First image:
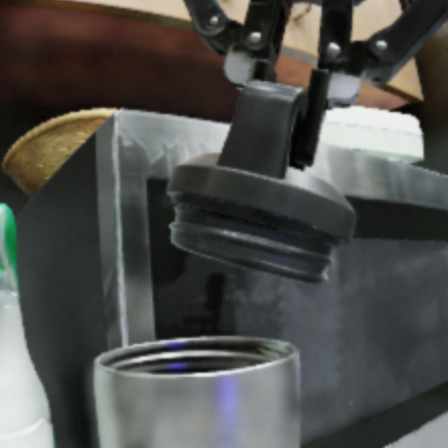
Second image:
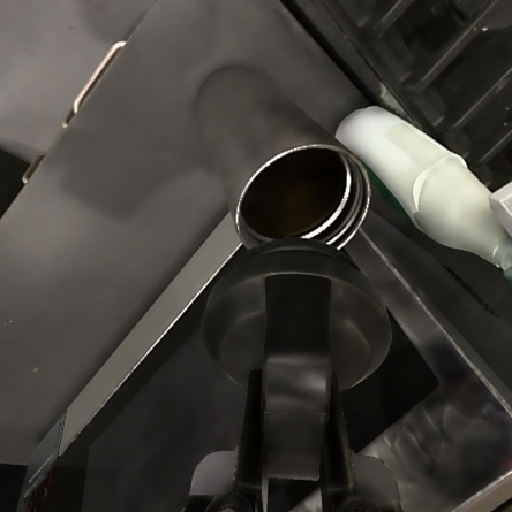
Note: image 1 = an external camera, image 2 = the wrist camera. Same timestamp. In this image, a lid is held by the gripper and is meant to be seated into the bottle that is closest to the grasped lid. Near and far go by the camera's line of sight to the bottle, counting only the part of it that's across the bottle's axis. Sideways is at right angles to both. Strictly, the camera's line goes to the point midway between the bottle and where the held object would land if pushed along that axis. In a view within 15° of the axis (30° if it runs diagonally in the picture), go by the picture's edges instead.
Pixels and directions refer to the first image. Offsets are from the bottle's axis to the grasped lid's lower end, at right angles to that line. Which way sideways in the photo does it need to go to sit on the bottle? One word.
left
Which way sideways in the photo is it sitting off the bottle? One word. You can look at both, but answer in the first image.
right
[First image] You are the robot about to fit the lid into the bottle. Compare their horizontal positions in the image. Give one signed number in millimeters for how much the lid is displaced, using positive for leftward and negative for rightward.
-21 mm
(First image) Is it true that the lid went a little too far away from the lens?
Yes
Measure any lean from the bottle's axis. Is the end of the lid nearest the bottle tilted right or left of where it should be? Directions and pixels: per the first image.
left
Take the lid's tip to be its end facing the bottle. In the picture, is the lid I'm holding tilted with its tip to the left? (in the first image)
Yes
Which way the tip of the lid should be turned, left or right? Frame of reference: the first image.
It should be turned to the right.
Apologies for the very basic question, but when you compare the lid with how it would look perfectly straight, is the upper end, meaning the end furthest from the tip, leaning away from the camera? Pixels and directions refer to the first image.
No
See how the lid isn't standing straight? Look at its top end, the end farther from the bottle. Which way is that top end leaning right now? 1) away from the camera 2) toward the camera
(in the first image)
2
